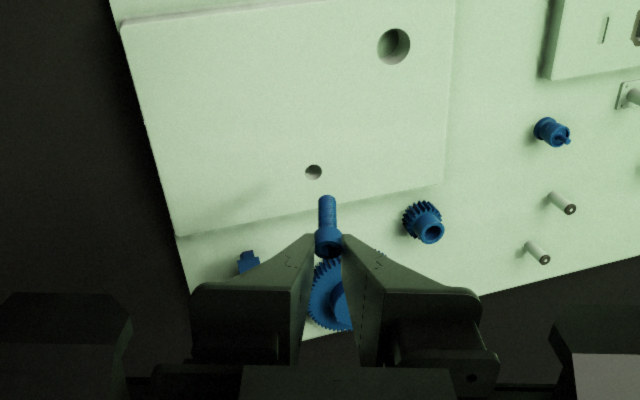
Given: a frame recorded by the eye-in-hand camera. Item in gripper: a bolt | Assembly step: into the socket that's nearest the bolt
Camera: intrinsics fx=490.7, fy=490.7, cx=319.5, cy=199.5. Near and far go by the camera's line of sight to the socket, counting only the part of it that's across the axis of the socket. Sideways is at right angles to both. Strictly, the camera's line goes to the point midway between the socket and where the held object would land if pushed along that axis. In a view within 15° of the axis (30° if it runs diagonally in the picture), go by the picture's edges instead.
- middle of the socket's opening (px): [313, 172]
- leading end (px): [327, 200]
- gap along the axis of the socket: 33.5 mm
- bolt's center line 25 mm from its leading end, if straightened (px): [343, 230]
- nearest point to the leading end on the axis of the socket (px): [331, 205]
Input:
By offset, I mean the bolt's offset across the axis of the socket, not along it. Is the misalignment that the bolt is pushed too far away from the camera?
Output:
No
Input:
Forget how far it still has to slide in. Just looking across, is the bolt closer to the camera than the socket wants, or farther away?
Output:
closer
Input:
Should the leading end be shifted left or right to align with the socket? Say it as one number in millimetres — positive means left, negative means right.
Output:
-0.7
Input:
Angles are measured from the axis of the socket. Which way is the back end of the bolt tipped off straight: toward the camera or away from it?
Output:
The back end is tipped away from the camera.
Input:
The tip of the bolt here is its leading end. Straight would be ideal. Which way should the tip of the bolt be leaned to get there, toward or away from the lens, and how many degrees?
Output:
Away from the lens, 9°
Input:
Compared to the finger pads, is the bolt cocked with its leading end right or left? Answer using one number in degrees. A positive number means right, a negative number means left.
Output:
-1
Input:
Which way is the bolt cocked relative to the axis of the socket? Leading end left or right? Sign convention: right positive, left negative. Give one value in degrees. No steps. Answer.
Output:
19
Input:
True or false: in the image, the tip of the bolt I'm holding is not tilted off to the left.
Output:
True
